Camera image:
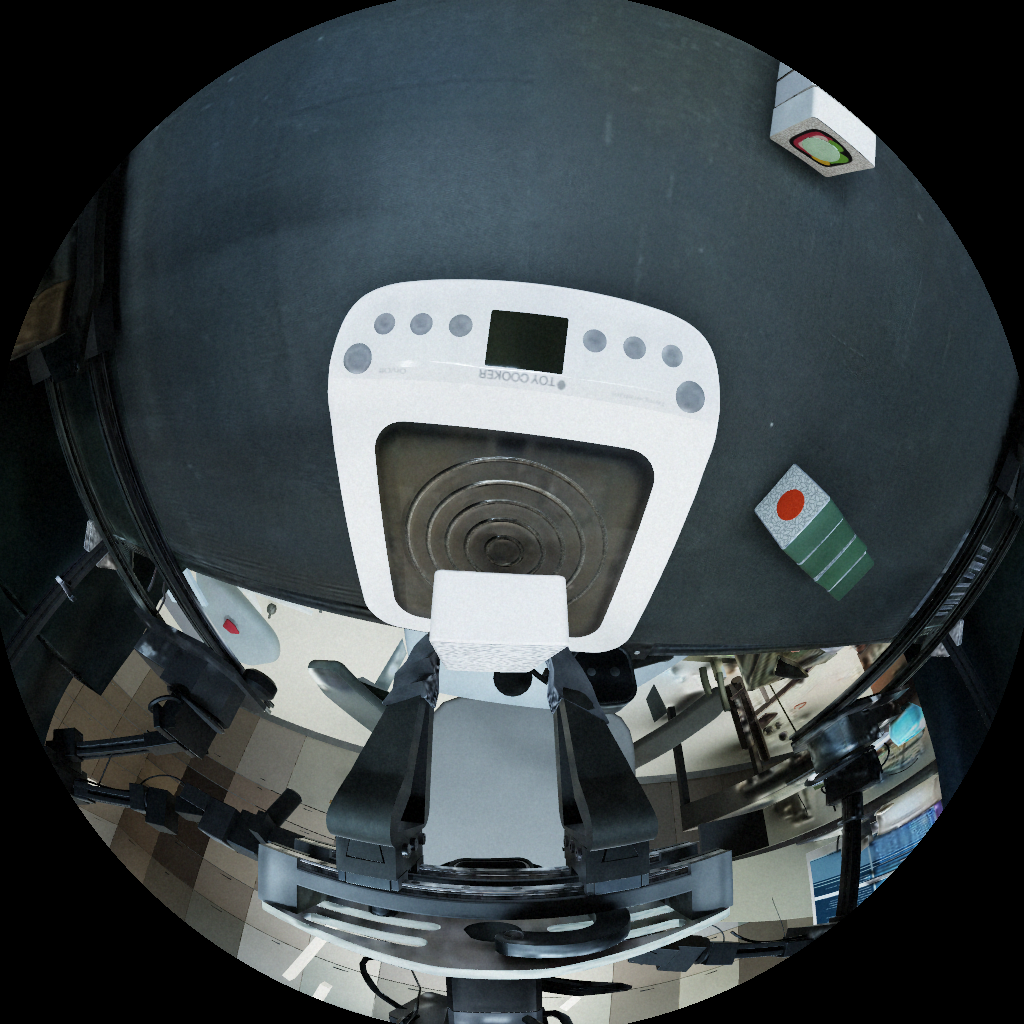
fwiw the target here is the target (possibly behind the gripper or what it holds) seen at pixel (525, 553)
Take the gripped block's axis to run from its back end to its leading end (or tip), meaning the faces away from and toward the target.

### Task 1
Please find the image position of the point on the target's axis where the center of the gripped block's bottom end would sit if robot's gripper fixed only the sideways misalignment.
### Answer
(520, 613)

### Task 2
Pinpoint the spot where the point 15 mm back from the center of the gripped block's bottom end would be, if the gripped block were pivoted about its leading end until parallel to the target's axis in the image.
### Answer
(488, 637)

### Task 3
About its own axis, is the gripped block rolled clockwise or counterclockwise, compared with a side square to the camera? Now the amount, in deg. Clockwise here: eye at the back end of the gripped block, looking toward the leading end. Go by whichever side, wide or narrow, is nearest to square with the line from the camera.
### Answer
4° clockwise

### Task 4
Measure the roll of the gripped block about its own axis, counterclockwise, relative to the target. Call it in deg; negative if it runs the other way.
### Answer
-2

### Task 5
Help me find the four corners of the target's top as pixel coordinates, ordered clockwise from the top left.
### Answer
(368, 380), (720, 427), (621, 656), (398, 628)

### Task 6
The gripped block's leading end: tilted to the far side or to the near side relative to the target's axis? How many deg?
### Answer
25° to the near side

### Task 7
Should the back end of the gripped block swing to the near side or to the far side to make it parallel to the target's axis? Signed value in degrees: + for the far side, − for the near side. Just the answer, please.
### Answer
-25

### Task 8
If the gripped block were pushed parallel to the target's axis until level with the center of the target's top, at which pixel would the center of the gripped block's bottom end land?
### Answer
(503, 545)

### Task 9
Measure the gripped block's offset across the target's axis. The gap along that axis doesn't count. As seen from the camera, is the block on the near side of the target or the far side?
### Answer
near

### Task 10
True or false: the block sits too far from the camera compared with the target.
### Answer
False

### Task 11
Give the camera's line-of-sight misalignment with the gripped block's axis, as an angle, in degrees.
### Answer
74

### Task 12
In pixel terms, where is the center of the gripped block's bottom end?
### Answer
(493, 605)

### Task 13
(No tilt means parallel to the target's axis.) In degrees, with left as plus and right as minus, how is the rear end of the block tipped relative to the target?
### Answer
-7°

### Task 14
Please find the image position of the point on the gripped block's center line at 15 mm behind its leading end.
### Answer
(492, 645)

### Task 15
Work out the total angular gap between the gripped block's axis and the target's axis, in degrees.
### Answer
26
